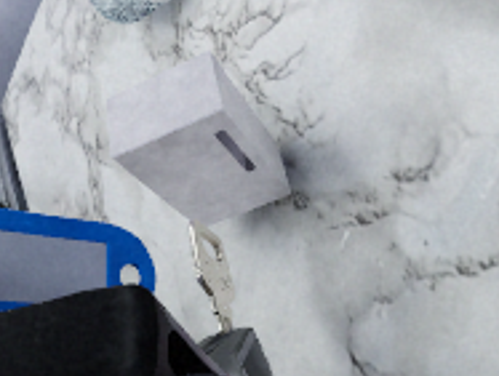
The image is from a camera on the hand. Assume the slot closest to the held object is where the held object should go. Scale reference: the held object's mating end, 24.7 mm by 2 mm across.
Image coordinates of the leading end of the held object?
[204, 228]

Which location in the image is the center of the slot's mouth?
[236, 152]

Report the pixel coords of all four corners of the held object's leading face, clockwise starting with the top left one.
[186, 218], [193, 215], [221, 238], [215, 240]

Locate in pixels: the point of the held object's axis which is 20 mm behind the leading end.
[218, 294]

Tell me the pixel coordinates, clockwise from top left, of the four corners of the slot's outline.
[213, 133], [224, 129], [257, 168], [247, 172]

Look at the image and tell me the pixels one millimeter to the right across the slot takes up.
3.2

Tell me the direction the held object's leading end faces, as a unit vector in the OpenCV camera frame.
[-0.20, -0.82, 0.53]

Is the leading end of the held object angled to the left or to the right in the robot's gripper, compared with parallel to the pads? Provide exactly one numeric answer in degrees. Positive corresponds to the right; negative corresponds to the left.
-0.3

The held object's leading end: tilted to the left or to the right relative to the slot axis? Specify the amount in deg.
0.7° left

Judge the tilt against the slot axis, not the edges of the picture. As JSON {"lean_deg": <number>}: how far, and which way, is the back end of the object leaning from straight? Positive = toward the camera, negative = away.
{"lean_deg": -4.1}

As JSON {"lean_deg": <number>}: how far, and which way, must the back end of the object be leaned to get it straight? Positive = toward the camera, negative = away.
{"lean_deg": 4.1}

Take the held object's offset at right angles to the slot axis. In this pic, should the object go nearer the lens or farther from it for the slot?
Farther

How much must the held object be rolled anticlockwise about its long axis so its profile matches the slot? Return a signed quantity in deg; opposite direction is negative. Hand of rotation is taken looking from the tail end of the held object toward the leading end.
2.7

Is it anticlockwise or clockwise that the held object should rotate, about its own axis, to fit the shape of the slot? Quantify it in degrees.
2.7° anticlockwise

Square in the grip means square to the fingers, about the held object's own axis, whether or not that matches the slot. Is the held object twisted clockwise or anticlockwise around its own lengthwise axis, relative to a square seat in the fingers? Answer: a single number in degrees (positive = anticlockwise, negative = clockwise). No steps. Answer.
1.4

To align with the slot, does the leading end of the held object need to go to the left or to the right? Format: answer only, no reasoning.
Right

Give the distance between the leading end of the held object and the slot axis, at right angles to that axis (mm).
14
